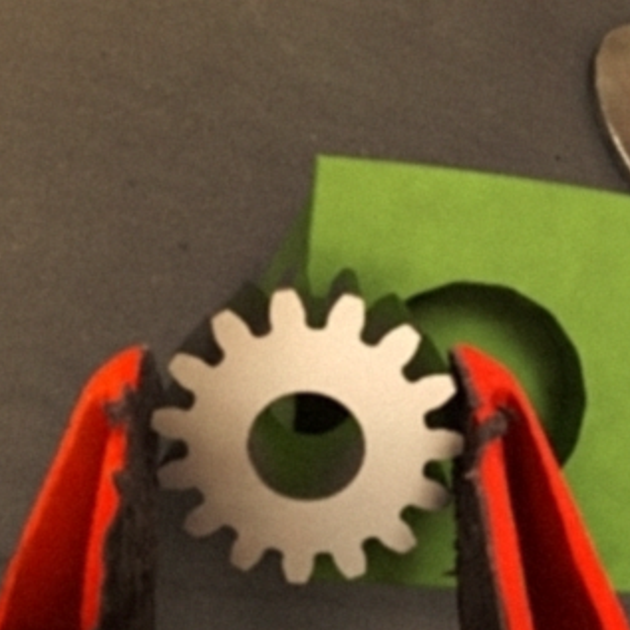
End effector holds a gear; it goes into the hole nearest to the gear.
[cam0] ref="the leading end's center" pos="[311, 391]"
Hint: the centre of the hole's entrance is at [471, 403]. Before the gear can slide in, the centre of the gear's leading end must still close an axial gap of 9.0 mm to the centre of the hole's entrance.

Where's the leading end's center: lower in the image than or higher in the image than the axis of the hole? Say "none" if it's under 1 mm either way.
higher
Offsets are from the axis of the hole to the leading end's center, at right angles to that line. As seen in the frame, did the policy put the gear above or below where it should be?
Above
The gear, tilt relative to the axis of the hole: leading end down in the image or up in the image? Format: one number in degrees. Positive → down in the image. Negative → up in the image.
-9
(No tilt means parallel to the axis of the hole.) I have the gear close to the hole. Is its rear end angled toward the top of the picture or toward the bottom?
Bottom
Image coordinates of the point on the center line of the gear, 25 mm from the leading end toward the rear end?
[306, 446]
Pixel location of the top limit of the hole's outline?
[473, 280]
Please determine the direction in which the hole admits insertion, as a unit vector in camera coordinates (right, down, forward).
[-0.04, -0.15, 0.99]
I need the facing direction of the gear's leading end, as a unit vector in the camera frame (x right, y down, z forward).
[-0.04, -0.30, 0.95]
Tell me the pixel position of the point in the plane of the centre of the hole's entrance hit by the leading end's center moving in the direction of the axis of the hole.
[313, 384]
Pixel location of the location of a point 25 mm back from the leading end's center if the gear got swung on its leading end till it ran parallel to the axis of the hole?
[305, 418]
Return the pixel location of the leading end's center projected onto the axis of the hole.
[481, 411]
